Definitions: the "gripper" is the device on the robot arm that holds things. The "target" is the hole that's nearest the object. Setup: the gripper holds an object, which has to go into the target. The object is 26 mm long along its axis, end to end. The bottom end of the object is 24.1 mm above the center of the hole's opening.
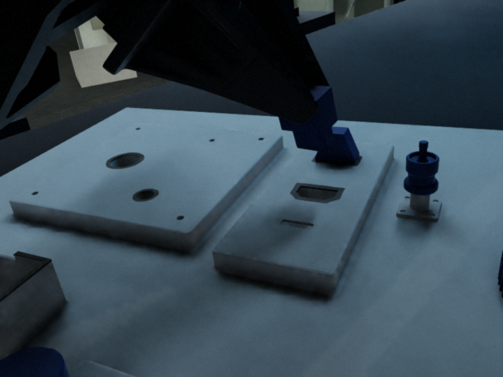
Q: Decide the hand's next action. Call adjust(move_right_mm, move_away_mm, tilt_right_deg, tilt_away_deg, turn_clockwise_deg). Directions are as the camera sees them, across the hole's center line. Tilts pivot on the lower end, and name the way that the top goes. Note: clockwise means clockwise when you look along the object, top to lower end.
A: adjust(-0.1, -0.1, 8, 7, 0)

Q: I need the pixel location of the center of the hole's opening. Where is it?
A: (316, 193)

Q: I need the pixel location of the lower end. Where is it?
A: (314, 145)

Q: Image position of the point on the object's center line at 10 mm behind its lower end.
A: (309, 125)

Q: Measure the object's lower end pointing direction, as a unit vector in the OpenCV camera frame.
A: [0.25, 0.79, 0.56]

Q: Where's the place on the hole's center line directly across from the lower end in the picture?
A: (313, 145)

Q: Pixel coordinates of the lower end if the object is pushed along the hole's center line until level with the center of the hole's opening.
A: (316, 192)
